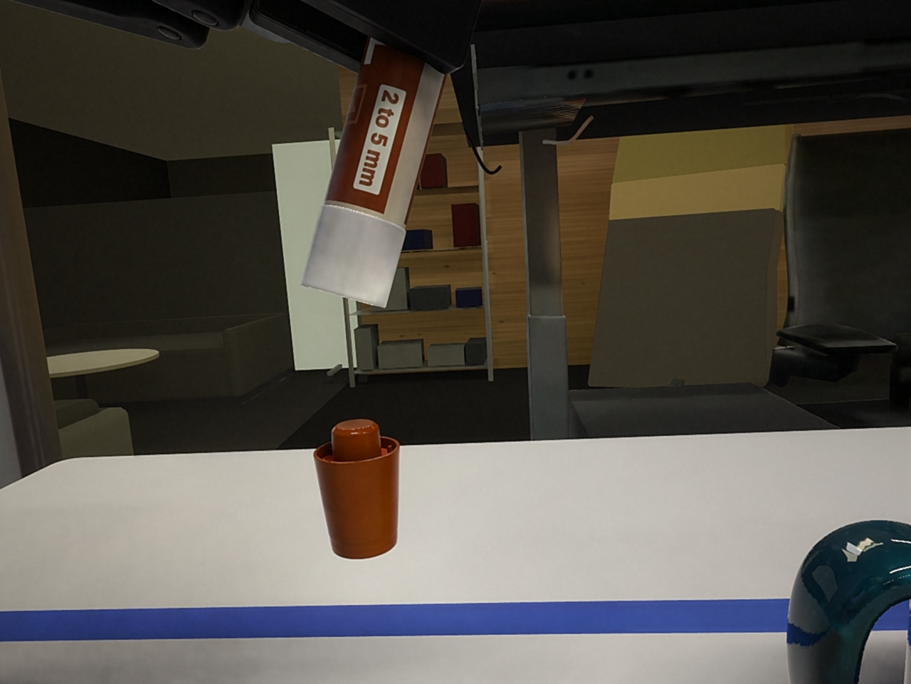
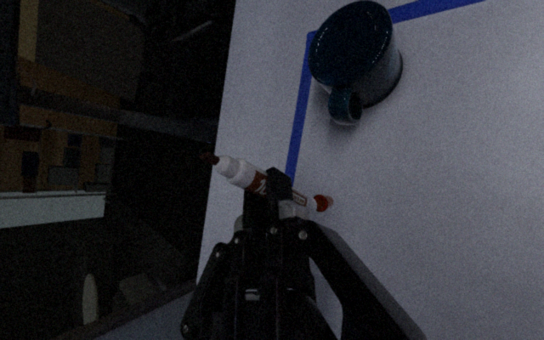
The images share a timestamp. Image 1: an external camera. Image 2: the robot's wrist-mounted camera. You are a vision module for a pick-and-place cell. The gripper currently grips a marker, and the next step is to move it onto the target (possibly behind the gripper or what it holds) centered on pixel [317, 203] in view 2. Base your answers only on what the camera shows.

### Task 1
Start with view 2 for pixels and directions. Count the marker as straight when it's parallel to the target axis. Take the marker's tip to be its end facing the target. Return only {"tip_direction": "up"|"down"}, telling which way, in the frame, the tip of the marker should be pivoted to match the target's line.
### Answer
{"tip_direction": "up"}
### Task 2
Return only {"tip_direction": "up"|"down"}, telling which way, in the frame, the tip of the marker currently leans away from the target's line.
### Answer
{"tip_direction": "down"}
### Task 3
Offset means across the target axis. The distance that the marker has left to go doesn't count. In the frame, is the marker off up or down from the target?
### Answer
down
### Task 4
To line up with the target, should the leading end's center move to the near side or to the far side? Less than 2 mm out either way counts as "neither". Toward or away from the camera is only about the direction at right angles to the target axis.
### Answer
far side
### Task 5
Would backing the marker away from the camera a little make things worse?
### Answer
No
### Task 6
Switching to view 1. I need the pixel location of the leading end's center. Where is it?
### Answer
(343, 297)
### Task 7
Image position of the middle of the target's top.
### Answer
(354, 424)
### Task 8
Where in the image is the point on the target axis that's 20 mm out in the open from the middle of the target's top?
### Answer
(347, 333)
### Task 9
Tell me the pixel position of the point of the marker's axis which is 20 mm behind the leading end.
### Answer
(368, 203)
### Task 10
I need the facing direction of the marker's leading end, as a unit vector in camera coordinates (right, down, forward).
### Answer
[-0.27, 0.96, 0.02]
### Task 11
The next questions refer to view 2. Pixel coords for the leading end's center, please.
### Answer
(308, 206)
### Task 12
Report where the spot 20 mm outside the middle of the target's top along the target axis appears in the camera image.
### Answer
(308, 205)
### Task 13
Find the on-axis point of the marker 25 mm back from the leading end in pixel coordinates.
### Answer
(293, 199)
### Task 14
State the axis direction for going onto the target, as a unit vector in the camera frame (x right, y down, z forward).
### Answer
[0.61, 0.05, 0.79]
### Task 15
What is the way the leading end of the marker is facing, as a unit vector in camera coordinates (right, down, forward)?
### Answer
[0.63, 0.38, 0.68]
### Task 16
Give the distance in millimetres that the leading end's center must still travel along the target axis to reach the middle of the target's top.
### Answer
28.2 mm
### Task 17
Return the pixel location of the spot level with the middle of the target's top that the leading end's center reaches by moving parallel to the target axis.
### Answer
(321, 203)
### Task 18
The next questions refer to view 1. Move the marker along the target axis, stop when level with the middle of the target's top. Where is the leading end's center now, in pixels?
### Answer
(354, 429)
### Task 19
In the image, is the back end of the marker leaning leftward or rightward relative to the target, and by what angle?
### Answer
Rightward, 20°
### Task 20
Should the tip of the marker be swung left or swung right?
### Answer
It should be swung right.
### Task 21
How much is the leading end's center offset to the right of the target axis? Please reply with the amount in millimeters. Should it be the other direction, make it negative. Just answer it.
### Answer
-0.2
